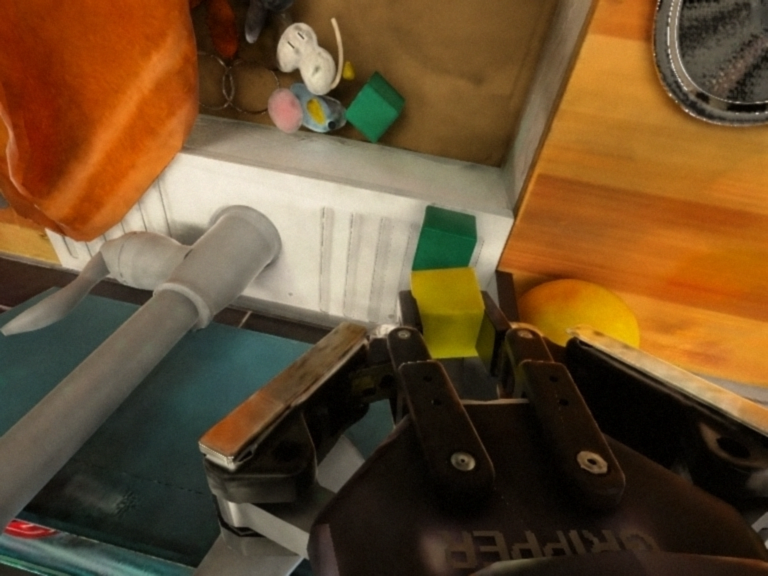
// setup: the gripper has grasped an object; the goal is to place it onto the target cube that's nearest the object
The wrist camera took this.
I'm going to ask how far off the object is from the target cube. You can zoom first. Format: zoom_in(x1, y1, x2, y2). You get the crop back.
zoom_in(350, 190, 510, 350)
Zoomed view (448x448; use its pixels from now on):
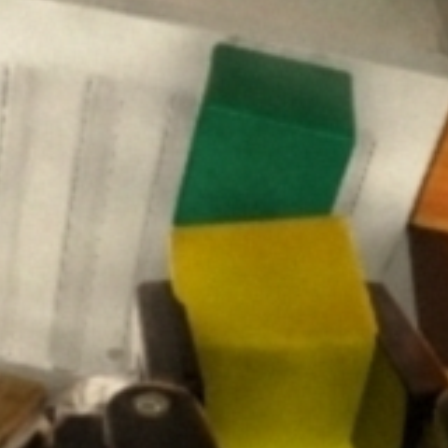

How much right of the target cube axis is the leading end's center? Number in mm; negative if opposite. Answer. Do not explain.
+1

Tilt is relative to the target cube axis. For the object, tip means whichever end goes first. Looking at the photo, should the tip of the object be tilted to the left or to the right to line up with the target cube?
To the right.

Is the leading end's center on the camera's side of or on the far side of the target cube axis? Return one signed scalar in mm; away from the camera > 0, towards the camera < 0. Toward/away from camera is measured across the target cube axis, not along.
+4

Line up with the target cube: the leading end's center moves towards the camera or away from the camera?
towards

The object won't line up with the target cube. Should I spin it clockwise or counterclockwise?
Spin it 14° clockwise.

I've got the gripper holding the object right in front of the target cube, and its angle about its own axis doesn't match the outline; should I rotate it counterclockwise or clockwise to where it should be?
Rotate it 14° clockwise.

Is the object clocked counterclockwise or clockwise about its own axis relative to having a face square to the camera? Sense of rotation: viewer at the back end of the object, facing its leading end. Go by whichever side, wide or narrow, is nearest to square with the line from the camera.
clockwise

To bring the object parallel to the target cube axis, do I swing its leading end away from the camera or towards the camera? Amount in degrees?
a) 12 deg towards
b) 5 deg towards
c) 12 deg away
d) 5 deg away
d

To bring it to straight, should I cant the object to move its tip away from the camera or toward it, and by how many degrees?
Tip away from the camera, 5°

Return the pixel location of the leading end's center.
(255, 284)

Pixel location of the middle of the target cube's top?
(260, 188)

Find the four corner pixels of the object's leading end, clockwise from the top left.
(168, 222), (346, 210), (333, 339), (173, 349)

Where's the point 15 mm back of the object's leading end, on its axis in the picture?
(266, 345)

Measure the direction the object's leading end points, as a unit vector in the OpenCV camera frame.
[0.00, -0.66, 0.75]

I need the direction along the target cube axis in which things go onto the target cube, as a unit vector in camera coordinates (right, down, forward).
[0.18, -0.59, 0.79]

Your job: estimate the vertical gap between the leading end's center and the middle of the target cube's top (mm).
26

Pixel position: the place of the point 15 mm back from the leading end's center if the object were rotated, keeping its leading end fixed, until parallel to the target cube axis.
(250, 339)

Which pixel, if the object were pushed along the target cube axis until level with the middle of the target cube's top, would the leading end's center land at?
(262, 204)
